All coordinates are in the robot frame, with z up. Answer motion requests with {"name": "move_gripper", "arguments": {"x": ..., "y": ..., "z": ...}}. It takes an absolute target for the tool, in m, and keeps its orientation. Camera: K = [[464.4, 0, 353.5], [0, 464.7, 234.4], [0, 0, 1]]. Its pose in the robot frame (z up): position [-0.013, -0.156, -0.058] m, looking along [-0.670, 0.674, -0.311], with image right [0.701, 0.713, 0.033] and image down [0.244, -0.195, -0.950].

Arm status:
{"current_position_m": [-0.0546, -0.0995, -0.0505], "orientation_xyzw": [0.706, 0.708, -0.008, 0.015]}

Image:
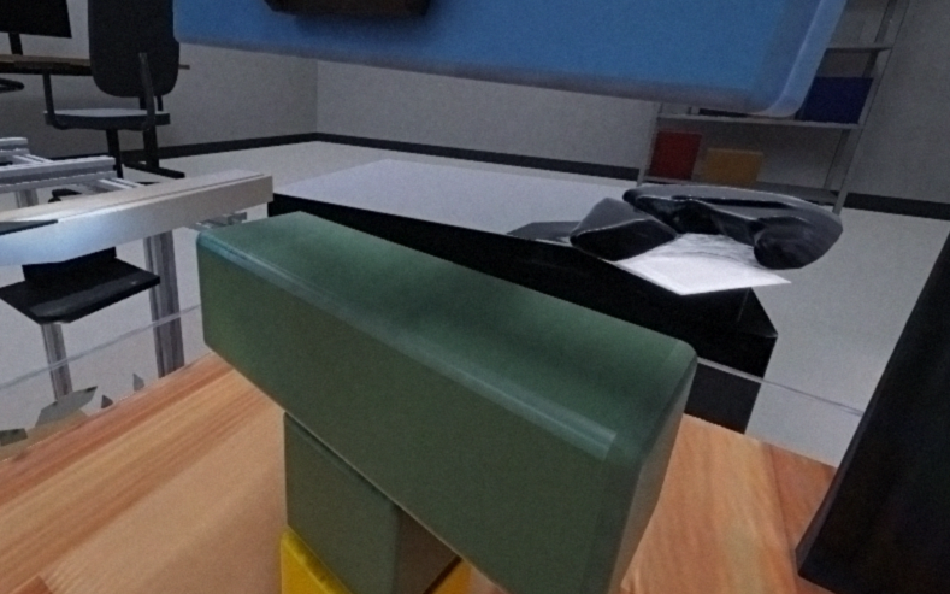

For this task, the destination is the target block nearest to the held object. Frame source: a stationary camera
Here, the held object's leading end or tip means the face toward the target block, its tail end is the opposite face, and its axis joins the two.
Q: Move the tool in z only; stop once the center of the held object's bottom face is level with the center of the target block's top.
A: {"name": "move_gripper", "arguments": {"x": -0.0546, "y": -0.0995, "z": -0.0838}}
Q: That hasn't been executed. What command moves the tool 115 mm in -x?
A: {"name": "move_gripper", "arguments": {"x": -0.1696, "y": -0.0995, "z": -0.0505}}
